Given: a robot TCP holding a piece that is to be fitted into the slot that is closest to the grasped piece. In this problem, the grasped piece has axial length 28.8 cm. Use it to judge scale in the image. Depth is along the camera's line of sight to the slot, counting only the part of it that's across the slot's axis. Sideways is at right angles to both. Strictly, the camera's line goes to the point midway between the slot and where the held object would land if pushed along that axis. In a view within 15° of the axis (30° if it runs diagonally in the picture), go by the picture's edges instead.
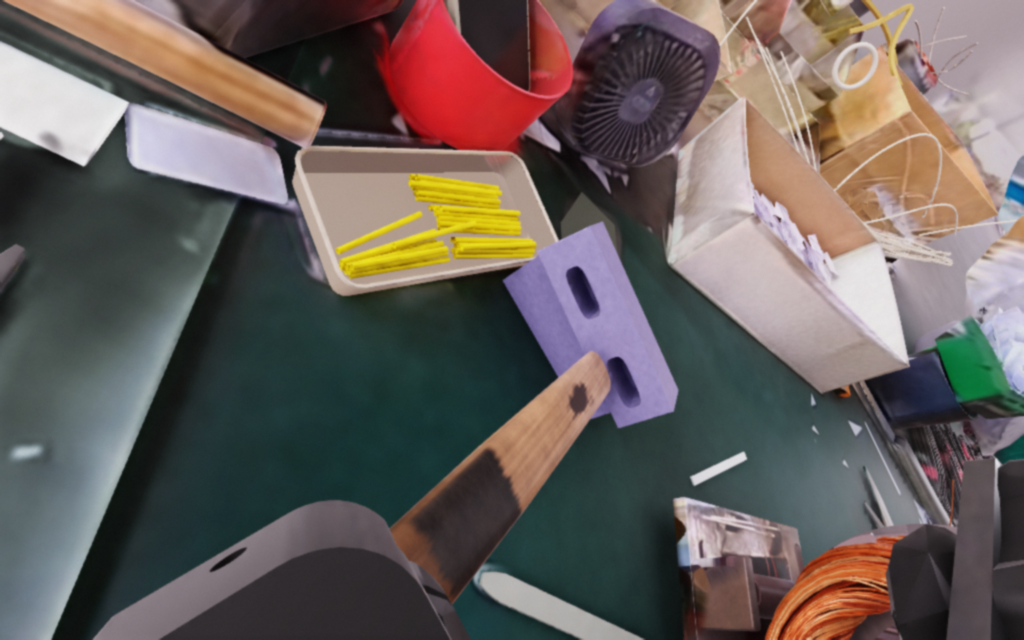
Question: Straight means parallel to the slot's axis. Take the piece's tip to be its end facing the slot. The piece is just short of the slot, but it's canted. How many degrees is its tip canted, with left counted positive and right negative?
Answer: -5°
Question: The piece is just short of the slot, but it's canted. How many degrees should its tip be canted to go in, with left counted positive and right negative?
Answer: +5°
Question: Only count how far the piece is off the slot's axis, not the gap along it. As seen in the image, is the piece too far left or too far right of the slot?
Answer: Too far left
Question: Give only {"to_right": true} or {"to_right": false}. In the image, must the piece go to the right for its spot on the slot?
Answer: {"to_right": true}
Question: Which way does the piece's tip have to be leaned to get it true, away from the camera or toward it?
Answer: Away
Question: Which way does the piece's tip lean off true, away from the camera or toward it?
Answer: Toward
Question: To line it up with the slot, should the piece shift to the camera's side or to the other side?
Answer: the other side
